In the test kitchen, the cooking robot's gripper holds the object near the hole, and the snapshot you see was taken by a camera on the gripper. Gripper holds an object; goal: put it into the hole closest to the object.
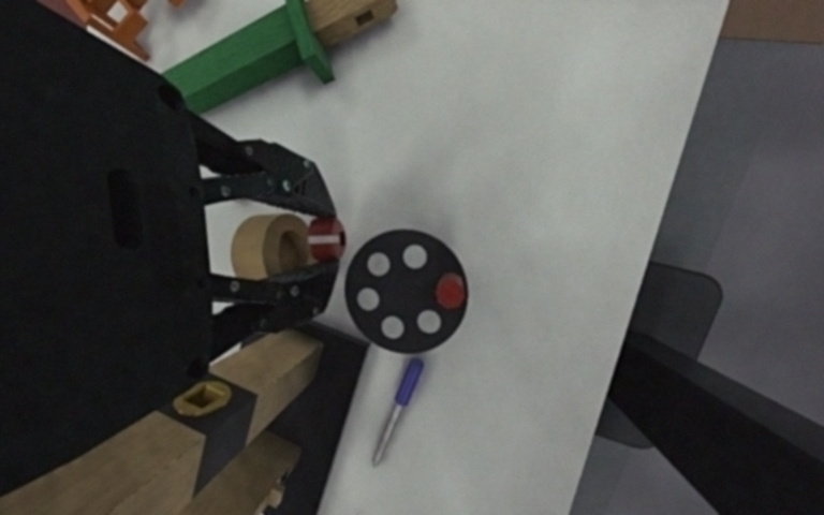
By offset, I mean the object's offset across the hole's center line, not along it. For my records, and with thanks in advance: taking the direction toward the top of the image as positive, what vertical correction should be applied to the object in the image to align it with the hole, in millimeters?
-10.7 mm
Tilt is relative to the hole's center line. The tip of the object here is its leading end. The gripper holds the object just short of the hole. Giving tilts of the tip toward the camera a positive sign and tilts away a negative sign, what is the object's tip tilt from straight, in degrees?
+7°
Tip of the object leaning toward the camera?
Yes
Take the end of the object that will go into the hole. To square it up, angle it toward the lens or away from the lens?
Away from the lens
